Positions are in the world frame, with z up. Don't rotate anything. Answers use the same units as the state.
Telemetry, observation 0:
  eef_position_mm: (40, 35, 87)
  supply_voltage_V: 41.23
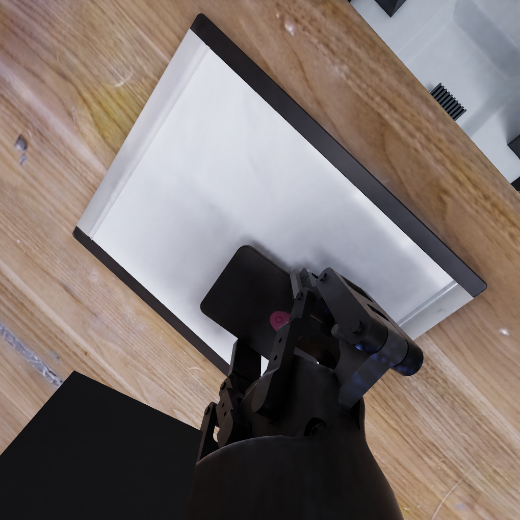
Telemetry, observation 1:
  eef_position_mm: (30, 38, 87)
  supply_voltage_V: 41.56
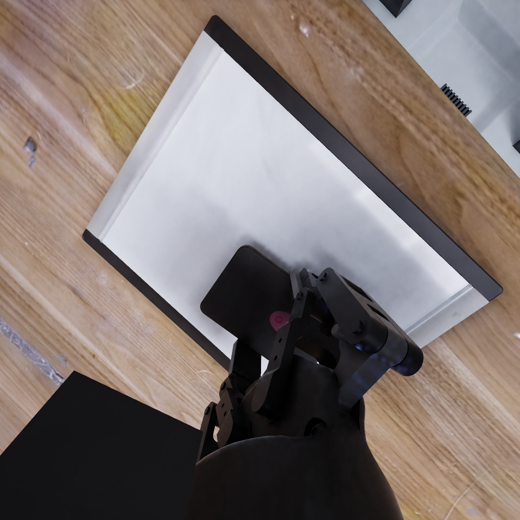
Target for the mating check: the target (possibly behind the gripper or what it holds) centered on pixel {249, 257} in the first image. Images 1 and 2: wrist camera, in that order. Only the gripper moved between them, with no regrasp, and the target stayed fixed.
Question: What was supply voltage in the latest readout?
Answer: 41.56 V

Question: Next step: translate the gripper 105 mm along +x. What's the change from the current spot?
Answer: (105, 0, 0)
